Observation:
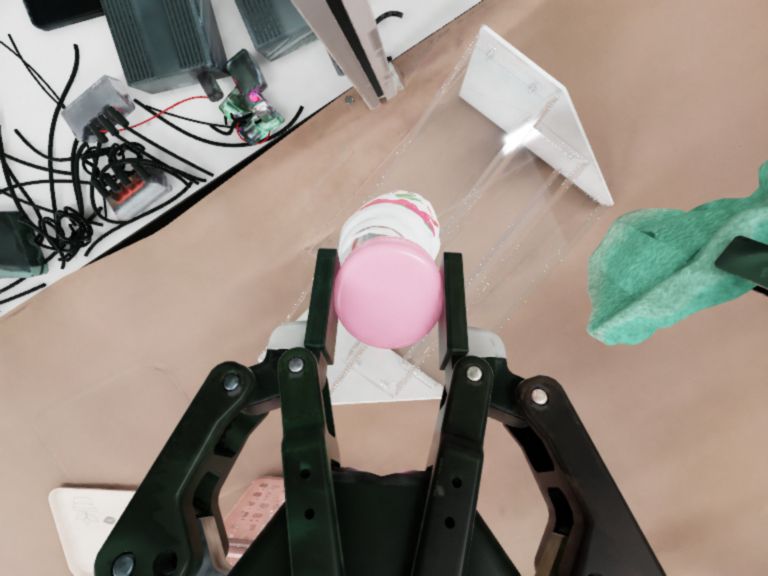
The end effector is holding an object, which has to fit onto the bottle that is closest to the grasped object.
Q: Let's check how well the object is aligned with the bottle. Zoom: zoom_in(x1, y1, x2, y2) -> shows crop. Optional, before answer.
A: zoom_in(290, 200, 490, 400)
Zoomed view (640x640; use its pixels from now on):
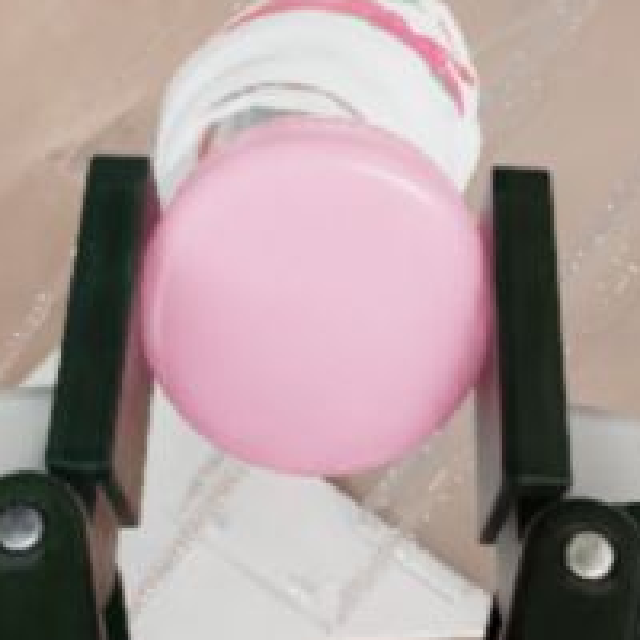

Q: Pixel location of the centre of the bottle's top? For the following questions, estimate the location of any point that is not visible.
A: (270, 216)

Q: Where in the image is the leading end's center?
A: (317, 278)

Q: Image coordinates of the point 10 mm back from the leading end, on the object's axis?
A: (315, 301)

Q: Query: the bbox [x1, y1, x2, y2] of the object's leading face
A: [153, 114, 481, 431]

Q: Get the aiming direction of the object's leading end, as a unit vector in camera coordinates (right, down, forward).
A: [0.03, -0.26, 0.97]

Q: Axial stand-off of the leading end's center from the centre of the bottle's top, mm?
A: Hard to tell when looking along the axis: probably 16 to 34 mm. A side view would settle it.

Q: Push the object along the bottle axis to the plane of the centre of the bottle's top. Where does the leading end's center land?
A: (334, 235)

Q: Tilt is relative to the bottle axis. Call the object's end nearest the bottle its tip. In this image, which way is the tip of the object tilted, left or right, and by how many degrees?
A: Left, 4 degrees

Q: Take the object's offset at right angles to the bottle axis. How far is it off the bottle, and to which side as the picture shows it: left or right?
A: 9 mm to the right

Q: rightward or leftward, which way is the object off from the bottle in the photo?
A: rightward

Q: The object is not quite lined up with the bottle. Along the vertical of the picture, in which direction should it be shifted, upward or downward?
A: Upward

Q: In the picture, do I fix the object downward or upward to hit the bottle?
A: Fix it upward in the picture.
